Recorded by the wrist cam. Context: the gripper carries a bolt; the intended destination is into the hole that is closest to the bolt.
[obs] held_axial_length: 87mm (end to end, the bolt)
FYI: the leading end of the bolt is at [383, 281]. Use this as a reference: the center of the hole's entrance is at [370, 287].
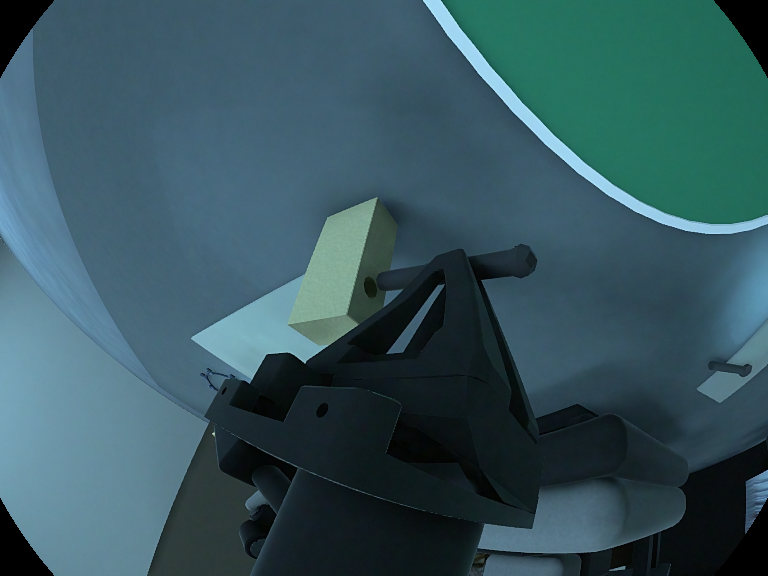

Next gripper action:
Swing the bolt's back end 3.0 deg up in the image and 17.0 deg farther from the camera, pivoting on its leading end. Move the bolt 1.6 mm down in the image and 2.0 mm closer to the camera. Then slide it straight in.
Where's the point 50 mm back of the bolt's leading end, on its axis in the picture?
[459, 270]
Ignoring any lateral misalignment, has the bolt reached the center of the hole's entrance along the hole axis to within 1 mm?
no
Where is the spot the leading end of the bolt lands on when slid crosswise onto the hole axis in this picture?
[382, 284]
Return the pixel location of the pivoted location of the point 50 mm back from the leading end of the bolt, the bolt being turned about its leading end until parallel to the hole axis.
[469, 261]
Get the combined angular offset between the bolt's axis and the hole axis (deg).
17.3 deg
